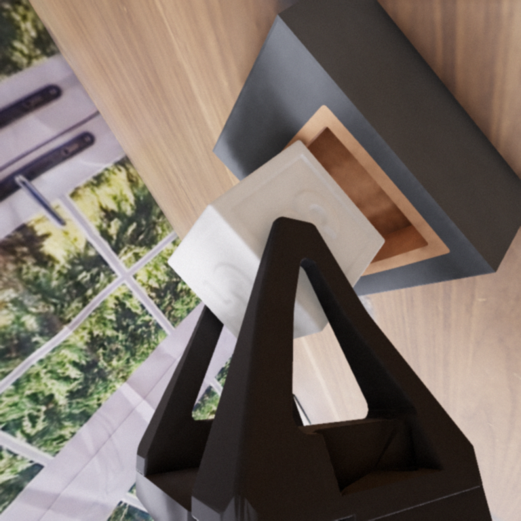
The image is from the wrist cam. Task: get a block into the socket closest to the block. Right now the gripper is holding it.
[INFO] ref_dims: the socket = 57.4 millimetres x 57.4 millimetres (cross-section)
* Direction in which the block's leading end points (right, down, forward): [0.59, -0.58, 0.57]
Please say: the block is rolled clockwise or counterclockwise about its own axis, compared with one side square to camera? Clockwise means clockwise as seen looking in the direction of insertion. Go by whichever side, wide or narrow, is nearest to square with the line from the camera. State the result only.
Clockwise
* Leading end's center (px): (305, 218)
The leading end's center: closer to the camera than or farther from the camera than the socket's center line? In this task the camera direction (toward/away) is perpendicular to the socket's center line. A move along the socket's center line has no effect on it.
Farther
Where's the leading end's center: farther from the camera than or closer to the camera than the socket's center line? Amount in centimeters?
0.68 cm farther
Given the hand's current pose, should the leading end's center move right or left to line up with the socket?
Right
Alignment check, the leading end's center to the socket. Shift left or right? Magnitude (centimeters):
0.73 cm right
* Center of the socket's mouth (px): (334, 213)
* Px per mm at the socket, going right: 2.3
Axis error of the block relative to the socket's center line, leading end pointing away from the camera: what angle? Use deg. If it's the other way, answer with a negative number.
11
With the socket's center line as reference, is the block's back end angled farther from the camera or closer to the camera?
Closer
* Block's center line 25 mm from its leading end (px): (273, 250)
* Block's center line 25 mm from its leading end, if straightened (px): (270, 256)
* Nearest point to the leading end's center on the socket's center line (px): (324, 223)
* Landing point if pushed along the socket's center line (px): (315, 208)
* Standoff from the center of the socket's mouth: 0.73 cm
